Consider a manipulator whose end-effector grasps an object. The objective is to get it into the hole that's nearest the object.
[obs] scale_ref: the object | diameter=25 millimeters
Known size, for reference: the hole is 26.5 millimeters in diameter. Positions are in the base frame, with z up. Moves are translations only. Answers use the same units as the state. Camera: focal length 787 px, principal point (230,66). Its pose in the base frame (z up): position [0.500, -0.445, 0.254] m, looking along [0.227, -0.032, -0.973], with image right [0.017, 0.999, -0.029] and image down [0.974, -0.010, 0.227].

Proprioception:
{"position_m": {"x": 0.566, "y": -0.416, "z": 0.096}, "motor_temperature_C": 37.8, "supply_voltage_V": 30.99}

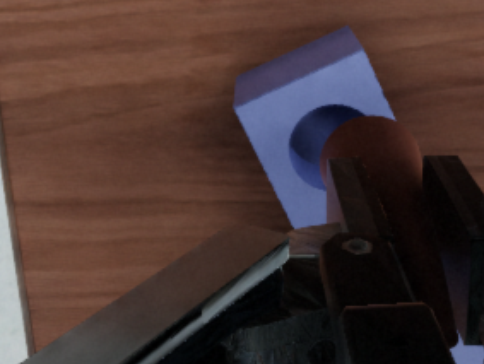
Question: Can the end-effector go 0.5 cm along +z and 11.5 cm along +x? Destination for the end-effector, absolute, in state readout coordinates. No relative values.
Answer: {"x": 0.681, "y": -0.416, "z": 0.101}
